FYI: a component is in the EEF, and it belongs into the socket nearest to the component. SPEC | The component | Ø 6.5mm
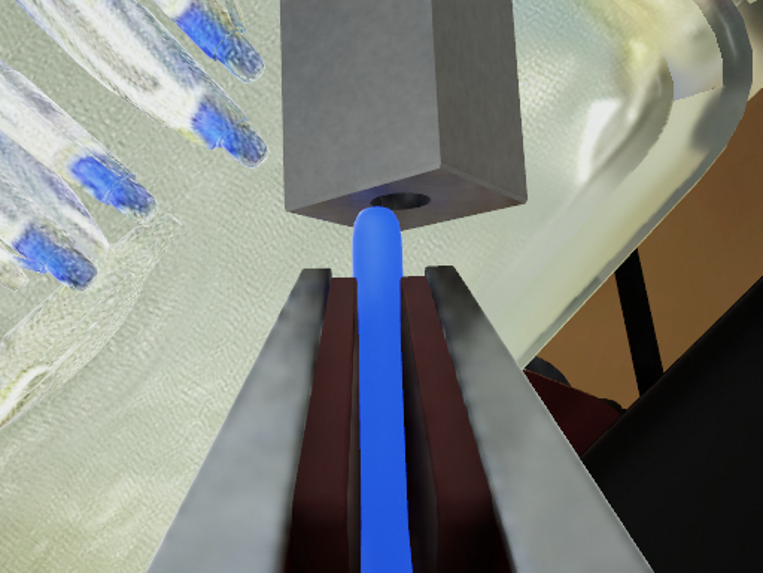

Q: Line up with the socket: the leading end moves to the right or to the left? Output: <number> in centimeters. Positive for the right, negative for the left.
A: +0.3
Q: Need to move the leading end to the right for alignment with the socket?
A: yes
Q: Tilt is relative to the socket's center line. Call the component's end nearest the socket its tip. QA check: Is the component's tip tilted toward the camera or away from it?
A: The tip is tilted 15° away from the camera.
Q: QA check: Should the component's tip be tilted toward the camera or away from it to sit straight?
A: The tip should be tilted 15° toward the camera.
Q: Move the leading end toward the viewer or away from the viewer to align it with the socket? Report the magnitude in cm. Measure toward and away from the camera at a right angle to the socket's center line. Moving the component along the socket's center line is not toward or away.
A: 0.4 cm away
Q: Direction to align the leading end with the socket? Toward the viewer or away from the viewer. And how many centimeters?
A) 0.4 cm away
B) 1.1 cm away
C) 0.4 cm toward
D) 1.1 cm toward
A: A
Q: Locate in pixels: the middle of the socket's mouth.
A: (400, 201)
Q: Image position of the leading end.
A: (376, 212)
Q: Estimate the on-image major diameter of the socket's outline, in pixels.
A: 61
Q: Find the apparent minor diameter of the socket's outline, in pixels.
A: 17
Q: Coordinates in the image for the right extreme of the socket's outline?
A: (431, 200)
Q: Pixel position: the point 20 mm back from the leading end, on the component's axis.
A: (379, 357)
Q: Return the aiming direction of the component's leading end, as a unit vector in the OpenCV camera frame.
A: [-0.03, -0.92, 0.40]
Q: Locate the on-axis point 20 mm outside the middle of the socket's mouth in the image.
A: (407, 346)
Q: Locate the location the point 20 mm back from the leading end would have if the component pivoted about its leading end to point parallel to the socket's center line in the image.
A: (382, 364)
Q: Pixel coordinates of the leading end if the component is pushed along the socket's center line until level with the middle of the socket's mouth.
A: (375, 195)
